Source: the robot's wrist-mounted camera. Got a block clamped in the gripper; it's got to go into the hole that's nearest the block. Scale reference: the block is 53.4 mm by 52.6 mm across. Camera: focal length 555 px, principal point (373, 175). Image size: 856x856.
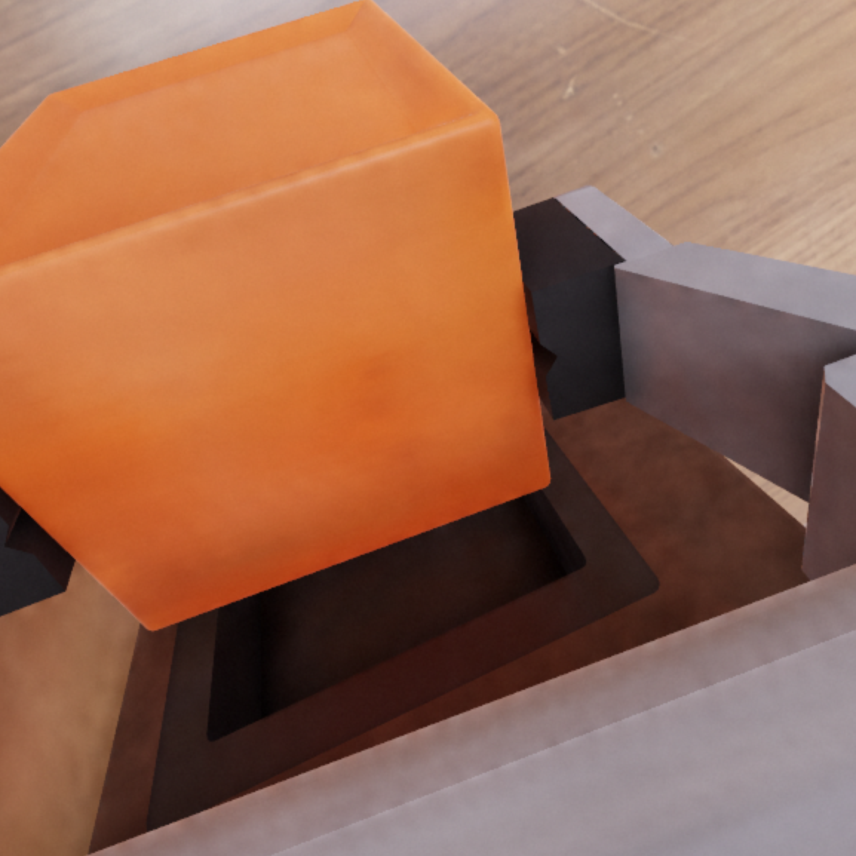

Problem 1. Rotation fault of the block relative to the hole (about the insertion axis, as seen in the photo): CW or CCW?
CW

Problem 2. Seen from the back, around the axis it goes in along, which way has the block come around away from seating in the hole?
Clockwise

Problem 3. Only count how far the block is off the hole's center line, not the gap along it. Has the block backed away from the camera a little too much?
No

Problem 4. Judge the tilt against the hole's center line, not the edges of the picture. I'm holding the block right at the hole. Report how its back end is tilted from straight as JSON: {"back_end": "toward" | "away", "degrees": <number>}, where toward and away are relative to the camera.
{"back_end": "toward", "degrees": 15}
